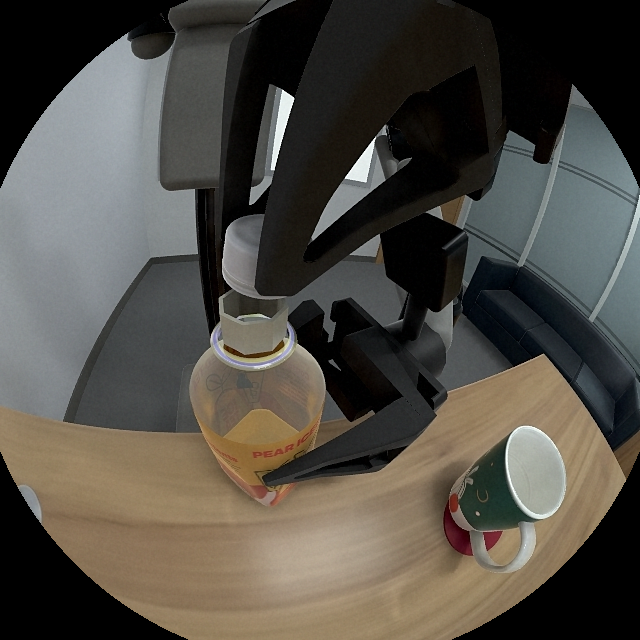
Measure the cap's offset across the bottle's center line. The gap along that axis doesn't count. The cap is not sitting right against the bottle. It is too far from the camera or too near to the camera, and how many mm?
Too far from the camera, by 11.5 mm.
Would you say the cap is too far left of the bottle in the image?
No
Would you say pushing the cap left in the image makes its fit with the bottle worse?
No
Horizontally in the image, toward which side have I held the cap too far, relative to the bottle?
The right.
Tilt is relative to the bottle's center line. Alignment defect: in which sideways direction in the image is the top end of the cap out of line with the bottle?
Right
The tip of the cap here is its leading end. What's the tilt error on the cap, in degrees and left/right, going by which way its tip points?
5° left
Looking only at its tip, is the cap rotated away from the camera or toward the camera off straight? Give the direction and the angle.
Away from the camera, 10°
